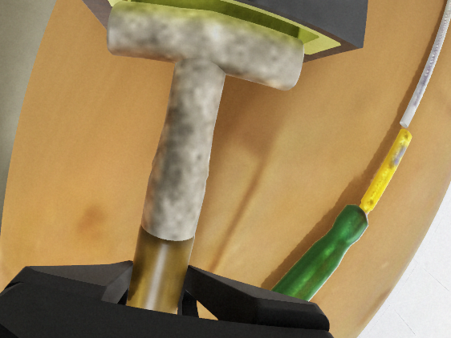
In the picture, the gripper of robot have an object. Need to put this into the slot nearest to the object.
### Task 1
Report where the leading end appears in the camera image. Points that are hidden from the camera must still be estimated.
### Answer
[211, 13]
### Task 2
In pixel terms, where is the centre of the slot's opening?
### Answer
[220, 13]
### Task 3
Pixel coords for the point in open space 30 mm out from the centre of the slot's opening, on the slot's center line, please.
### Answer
[203, 94]
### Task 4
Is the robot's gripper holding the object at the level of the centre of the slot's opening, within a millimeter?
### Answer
Yes
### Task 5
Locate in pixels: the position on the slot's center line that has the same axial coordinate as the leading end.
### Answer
[220, 15]
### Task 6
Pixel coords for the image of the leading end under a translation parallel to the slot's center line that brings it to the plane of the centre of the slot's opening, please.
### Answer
[211, 11]
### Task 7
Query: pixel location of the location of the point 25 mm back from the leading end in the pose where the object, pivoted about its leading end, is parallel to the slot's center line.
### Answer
[196, 80]
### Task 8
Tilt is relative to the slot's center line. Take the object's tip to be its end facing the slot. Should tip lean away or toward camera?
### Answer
away
